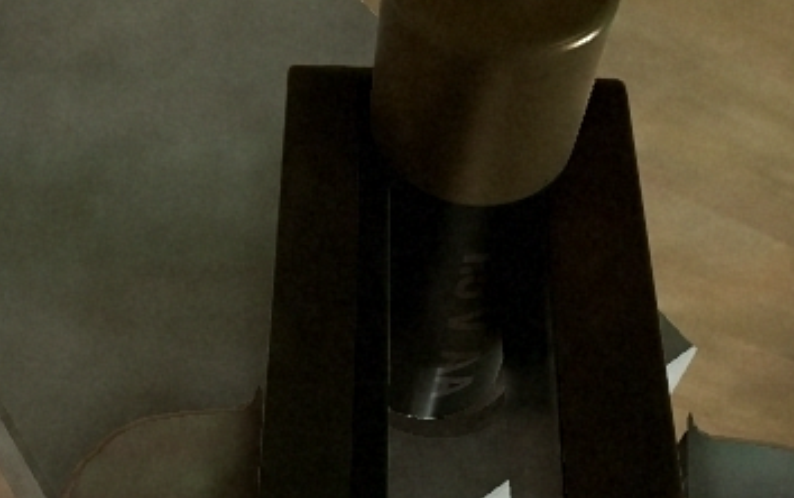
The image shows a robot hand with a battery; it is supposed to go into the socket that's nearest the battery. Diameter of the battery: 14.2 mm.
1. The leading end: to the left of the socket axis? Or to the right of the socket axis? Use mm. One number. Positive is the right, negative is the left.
-0.8
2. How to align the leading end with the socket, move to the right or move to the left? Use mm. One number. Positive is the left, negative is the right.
-0.8
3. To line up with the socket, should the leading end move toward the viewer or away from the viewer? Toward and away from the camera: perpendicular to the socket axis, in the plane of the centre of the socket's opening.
Away
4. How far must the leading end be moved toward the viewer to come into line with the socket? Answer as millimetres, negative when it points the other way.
-1.8
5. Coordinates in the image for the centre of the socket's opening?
(434, 340)
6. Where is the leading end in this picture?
(422, 351)
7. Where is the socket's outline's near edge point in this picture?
(417, 417)
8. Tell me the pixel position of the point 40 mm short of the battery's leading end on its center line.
(484, 63)
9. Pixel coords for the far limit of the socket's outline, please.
(449, 269)
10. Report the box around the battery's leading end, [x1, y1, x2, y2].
[345, 284, 499, 424]
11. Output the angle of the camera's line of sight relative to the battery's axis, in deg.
28.1 degrees
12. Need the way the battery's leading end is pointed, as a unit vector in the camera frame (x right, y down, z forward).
[-0.08, 0.61, 0.79]
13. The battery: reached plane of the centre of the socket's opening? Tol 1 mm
Yes
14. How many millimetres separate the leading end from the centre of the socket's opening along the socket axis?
0.7 mm
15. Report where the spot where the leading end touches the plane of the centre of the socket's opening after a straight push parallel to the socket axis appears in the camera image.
(421, 355)
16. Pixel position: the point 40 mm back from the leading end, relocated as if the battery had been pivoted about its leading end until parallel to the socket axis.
(484, 57)
